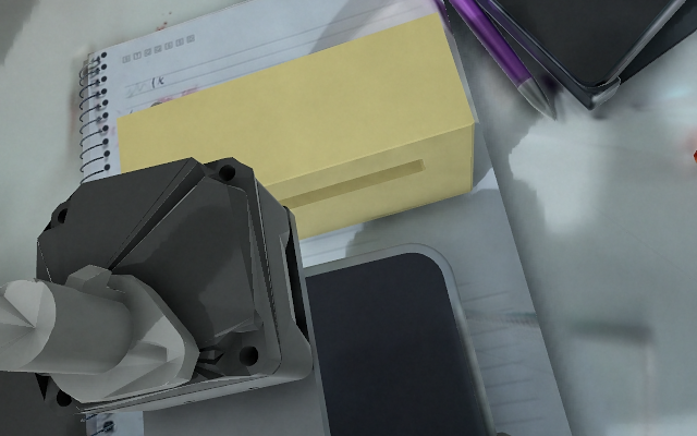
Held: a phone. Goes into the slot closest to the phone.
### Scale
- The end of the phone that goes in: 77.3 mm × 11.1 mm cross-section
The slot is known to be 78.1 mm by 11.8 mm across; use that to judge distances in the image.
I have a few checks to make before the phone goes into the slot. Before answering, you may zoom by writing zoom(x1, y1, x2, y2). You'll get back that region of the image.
zoom(90, 46, 480, 436)
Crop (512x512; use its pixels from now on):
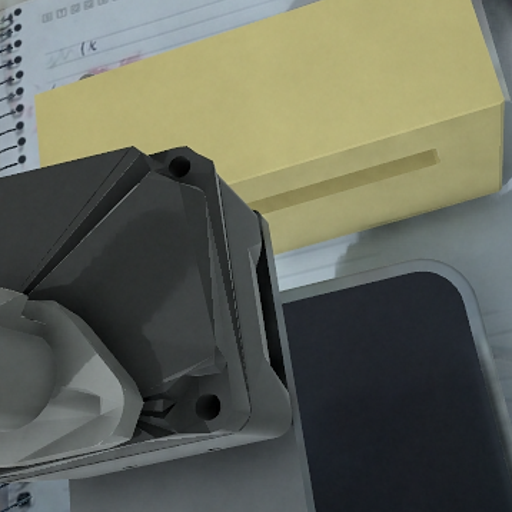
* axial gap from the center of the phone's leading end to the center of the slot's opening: 27 mm
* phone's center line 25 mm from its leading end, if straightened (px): (346,371)
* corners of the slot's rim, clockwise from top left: (176,223), (437,147), (440,163), (193,234)
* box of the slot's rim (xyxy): [176, 147, 440, 234]
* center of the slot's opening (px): (308,193)
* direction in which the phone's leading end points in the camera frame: [-0.21, -0.94, 0.26]
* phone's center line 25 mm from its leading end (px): (345,372)
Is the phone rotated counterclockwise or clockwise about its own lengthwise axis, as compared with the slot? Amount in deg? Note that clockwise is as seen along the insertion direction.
1.2 degrees clockwise
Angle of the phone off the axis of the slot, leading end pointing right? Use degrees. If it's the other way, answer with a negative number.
+0.5
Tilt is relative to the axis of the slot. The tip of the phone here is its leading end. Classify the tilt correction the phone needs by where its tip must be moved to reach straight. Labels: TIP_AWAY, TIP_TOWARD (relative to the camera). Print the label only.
TIP_AWAY
